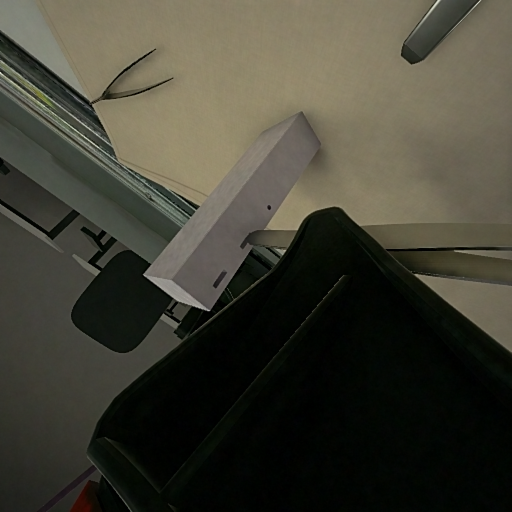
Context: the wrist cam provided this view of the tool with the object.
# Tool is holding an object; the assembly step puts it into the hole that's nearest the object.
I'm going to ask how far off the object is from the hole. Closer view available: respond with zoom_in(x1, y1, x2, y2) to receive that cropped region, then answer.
zoom_in(230, 190, 330, 290)
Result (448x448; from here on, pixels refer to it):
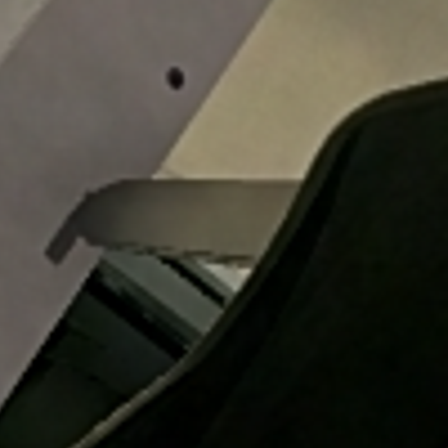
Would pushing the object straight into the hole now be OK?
Not yet. Swing the object's rear end 5 degrees up in the image, pivoting on its leading end. Shift the object 1.8 mm down in the image and 2.8 mm away from the camera. Then push it straight in.
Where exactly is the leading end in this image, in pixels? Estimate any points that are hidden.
(82, 210)
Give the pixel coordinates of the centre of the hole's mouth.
(72, 227)
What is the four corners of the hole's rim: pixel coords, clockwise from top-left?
(87, 187), (102, 203), (57, 269), (41, 252)
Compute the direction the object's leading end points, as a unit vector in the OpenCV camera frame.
[-0.60, -0.10, 0.79]
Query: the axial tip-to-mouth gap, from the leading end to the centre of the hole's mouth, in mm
5.7 mm
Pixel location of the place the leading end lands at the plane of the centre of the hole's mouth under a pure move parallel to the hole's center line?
(51, 212)
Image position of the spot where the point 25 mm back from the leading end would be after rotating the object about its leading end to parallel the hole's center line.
(249, 197)
